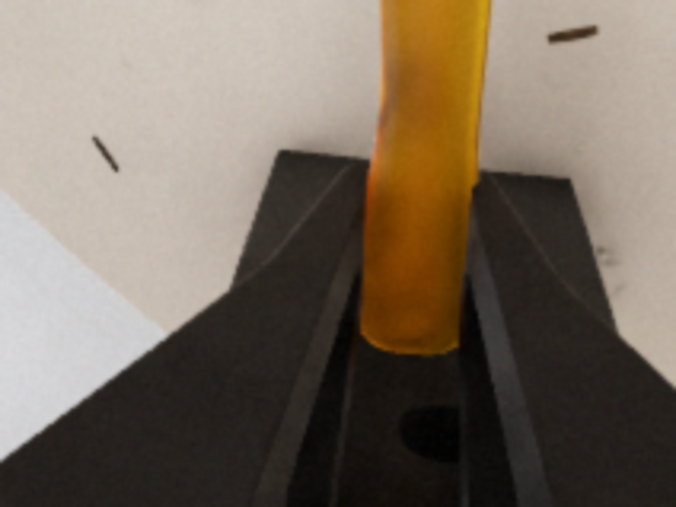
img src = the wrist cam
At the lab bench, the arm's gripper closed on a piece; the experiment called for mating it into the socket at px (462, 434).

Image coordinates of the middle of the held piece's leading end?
(411, 342)

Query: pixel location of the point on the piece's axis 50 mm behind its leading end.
(430, 51)

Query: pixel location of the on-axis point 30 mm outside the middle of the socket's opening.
(493, 287)

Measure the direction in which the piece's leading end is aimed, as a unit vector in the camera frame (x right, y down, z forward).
[-0.06, 0.92, 0.40]

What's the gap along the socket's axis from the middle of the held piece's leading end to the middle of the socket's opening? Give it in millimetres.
8.2 mm

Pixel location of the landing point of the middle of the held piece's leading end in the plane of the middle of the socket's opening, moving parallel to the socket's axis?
(406, 378)

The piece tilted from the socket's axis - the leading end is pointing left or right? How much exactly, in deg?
right, 3°

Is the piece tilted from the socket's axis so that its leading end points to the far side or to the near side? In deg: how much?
0°

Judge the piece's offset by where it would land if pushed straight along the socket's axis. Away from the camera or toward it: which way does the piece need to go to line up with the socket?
toward

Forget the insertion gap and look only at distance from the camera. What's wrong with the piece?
Too far from the camera.

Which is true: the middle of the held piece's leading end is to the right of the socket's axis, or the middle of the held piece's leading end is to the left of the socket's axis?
left

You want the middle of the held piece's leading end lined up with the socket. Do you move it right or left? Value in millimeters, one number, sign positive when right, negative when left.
10.4

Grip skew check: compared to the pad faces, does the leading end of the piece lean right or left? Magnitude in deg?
0°
